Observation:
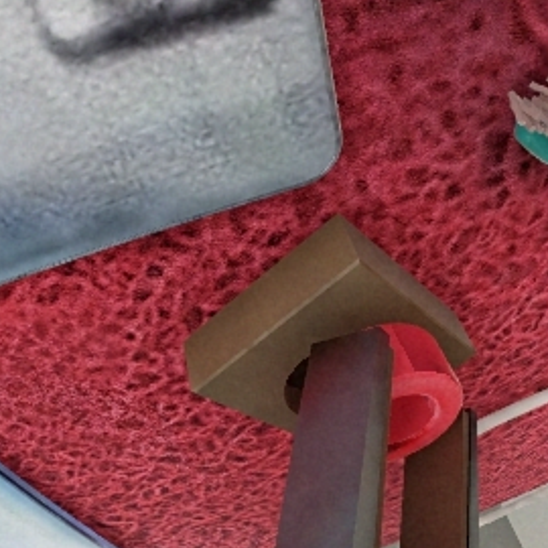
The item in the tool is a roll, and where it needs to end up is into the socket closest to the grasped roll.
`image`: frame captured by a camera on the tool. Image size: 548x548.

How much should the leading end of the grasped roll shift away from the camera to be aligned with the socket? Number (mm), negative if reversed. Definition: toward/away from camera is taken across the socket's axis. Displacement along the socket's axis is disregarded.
2.4
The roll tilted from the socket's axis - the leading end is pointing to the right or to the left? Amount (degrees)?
2° left
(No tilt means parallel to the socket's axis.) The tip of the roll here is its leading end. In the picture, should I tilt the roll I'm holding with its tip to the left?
No
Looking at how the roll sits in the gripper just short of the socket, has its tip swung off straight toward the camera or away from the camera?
Its tip has swung 3° away from the camera.
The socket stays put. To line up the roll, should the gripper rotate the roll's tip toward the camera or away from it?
Rotate the tip 3° toward the camera.
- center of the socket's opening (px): [350, 380]
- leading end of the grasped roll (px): [374, 370]
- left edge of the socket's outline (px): [286, 405]
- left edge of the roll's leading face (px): [311, 397]
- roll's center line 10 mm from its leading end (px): [389, 404]
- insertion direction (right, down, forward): [-0.34, -0.66, 0.67]
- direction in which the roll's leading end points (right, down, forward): [-0.36, -0.61, 0.71]
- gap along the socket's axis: 1.5 mm
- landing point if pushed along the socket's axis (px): [372, 366]
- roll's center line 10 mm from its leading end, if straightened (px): [388, 405]
